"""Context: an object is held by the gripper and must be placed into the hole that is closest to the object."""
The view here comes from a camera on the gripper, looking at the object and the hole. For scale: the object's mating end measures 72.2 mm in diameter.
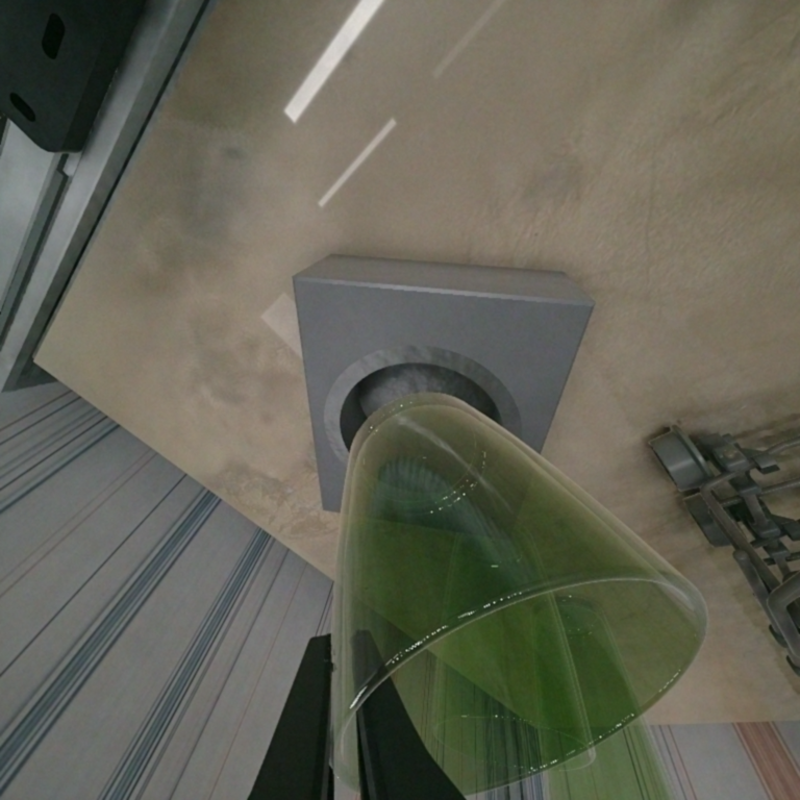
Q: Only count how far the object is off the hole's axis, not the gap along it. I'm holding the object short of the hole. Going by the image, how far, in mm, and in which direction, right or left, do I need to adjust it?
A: 2 mm, left
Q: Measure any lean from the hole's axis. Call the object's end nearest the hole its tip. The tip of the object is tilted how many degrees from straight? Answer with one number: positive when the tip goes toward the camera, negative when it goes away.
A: -9°
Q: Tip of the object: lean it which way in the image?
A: Right
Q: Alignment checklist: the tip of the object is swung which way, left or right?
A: left
